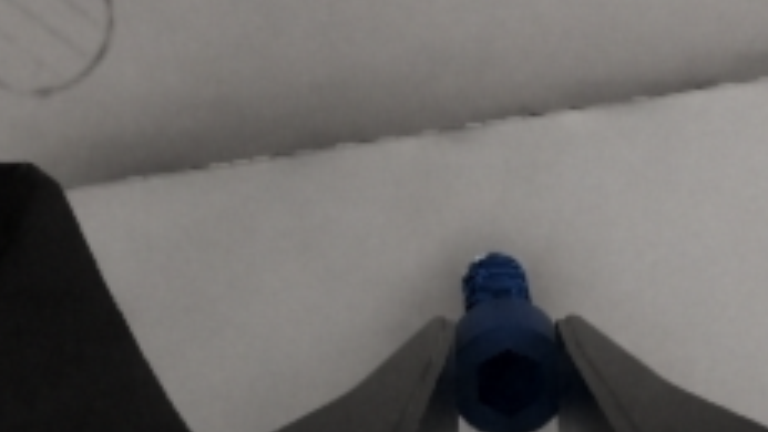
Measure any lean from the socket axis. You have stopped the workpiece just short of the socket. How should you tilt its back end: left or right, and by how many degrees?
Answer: Left, 2°

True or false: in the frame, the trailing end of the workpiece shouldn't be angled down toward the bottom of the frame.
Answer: True

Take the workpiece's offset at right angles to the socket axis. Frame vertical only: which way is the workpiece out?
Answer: Toward the top
